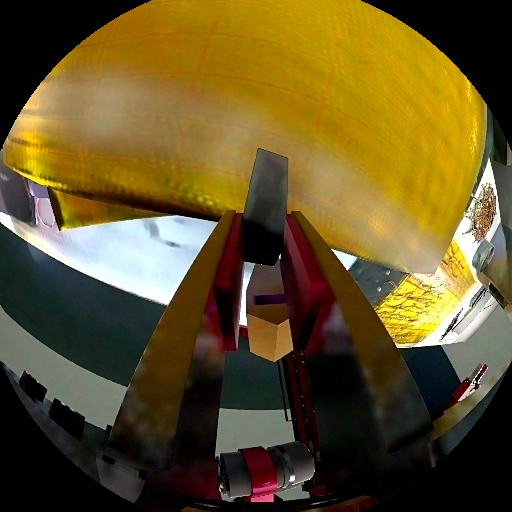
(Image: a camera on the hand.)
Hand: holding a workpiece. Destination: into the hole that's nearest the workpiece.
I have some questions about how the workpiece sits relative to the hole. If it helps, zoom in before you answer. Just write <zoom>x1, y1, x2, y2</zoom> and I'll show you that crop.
<zoom>110, 120, 370, 380</zoom>
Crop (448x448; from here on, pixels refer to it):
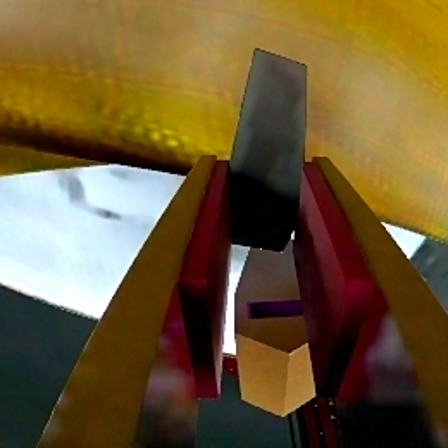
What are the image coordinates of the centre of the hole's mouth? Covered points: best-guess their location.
[282, 308]
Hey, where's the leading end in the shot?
[262, 249]
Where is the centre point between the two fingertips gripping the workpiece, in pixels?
[263, 207]
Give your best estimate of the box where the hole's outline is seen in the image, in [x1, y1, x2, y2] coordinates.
[250, 299, 316, 318]
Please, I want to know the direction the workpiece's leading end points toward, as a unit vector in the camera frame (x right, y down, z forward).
[-0.04, 0.87, 0.50]
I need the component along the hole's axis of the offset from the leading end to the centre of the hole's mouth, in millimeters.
28.7
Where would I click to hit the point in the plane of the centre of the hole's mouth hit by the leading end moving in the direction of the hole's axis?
[263, 329]
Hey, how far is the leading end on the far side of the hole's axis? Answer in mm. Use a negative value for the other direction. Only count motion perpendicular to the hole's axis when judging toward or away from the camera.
-8.2
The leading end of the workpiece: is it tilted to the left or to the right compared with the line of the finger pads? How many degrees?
2° left
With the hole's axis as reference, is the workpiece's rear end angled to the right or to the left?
right
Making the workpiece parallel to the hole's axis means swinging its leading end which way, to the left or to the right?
right
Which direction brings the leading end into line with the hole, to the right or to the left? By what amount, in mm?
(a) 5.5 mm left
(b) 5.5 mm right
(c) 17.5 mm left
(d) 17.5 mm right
b
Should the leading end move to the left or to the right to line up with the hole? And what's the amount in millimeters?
5.5 mm right
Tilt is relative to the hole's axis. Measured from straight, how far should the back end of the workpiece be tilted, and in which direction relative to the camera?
5°, toward the camera
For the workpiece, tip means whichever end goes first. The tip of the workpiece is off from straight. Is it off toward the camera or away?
toward
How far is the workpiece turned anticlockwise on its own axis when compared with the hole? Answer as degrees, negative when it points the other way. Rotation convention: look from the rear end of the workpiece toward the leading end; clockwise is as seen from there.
-1
